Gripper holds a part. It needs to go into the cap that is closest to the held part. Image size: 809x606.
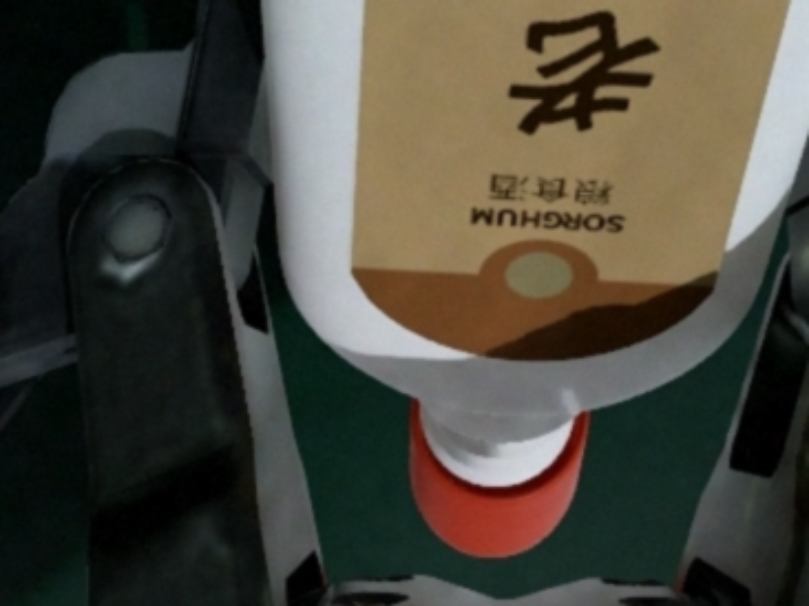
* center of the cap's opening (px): (501, 405)
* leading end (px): (497, 408)
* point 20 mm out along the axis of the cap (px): (509, 329)
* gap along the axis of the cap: 3.2 mm
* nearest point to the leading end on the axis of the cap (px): (502, 393)
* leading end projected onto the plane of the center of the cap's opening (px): (496, 419)
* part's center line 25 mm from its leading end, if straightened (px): (508, 310)

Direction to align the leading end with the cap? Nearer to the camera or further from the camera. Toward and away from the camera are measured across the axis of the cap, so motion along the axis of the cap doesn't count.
further

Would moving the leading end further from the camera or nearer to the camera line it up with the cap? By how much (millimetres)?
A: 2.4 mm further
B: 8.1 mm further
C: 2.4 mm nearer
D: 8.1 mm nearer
A

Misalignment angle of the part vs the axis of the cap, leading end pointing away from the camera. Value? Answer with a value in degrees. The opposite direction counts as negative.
2

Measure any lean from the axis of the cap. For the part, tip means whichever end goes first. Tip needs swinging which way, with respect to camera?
Toward the camera.
